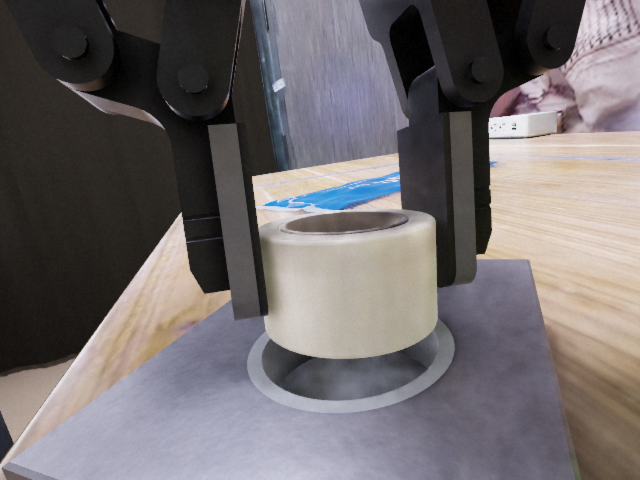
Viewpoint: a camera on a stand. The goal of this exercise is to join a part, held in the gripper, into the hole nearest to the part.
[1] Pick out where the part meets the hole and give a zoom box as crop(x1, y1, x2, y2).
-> crop(200, 180, 500, 480)
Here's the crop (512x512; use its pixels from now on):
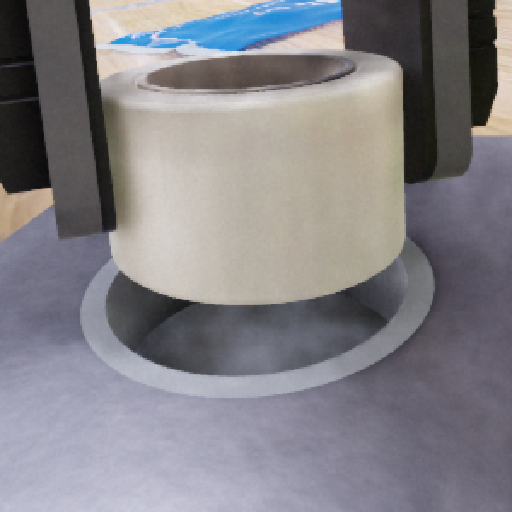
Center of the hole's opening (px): (252, 277)
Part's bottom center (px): (255, 234)
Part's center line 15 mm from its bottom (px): (248, 129)
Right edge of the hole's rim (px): (401, 259)
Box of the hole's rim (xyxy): [105, 212, 407, 376]
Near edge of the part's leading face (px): (267, 307)
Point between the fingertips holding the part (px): (250, 150)
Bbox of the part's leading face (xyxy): [111, 186, 404, 307]
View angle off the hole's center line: 60 degrees
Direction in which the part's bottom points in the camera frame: [0.08, 0.98, 0.20]
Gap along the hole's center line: 5.6 mm
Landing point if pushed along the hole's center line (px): (260, 270)
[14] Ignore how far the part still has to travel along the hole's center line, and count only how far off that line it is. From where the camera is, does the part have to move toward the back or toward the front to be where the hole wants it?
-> front
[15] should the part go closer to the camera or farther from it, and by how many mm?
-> closer to the camera, 1.5 mm
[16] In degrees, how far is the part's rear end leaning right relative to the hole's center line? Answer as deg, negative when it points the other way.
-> 3
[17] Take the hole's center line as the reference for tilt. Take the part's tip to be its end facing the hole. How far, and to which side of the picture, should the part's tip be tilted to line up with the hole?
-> 3° to the right
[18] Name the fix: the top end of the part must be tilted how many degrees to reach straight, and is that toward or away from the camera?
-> 3 degrees toward the camera
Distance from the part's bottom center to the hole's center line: 1.9 mm
